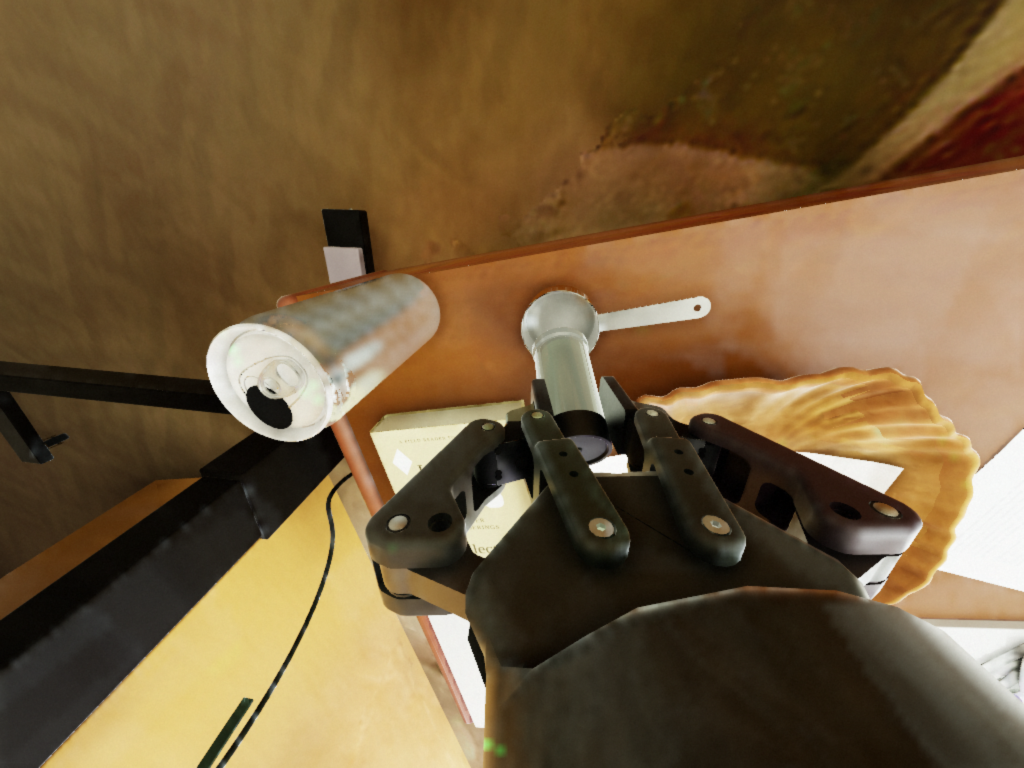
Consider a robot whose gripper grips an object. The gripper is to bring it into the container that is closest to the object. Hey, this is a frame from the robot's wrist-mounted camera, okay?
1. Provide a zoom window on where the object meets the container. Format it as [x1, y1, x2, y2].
[460, 240, 710, 490]
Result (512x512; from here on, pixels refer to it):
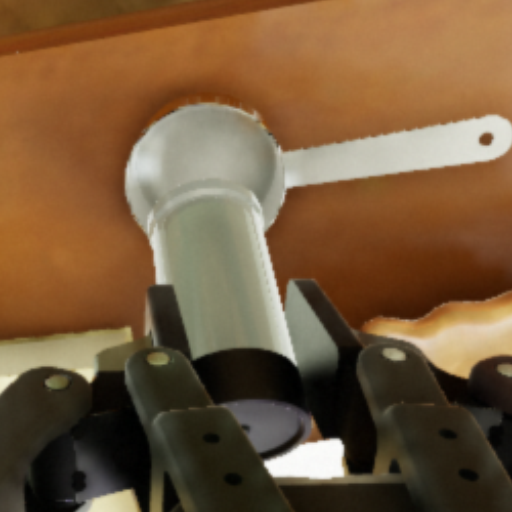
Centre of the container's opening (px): [204, 184]
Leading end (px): [204, 221]
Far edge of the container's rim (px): [203, 256]
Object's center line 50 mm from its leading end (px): [229, 363]
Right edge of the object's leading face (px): [260, 216]
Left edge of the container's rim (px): [127, 184]
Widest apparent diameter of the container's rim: 157 px
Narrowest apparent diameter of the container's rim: 150 px
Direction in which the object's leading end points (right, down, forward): [-0.03, -0.76, 0.65]
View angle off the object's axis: 44.8°
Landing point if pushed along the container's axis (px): [204, 184]
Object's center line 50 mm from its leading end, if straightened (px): [202, 293]
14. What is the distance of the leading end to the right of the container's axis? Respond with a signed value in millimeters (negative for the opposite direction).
0
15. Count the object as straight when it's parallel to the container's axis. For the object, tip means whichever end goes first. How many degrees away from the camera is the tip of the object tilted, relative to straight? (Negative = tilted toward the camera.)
-25.1°
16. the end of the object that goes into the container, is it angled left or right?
left
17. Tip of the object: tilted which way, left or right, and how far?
7.8° to the left
